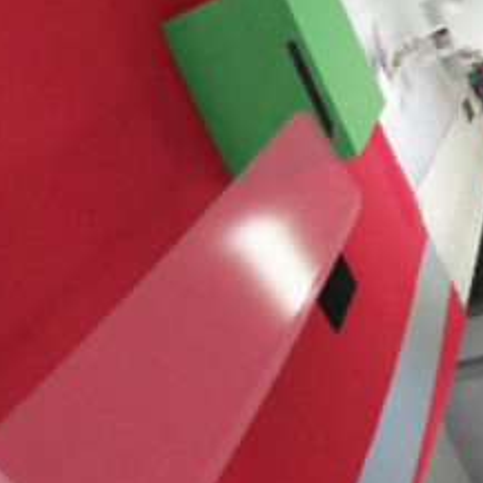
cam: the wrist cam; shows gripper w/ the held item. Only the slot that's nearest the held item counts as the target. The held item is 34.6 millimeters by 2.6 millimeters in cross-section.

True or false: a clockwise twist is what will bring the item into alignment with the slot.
True
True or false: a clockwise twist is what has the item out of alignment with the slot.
False
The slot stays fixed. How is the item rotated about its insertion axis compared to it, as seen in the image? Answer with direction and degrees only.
counterclockwise 6 degrees
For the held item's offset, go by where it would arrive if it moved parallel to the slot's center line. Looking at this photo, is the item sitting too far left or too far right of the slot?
It's sitting too far right.
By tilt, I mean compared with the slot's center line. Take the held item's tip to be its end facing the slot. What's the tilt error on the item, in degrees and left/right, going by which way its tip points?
2° right
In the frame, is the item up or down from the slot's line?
It's down from the line in the frame.
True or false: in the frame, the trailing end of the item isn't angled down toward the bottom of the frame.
False
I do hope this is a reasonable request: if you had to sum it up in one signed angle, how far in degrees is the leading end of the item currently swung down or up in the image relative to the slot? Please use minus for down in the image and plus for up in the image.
+5°
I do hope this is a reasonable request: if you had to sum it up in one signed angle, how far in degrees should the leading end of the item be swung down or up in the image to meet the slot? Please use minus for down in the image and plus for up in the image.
-5°
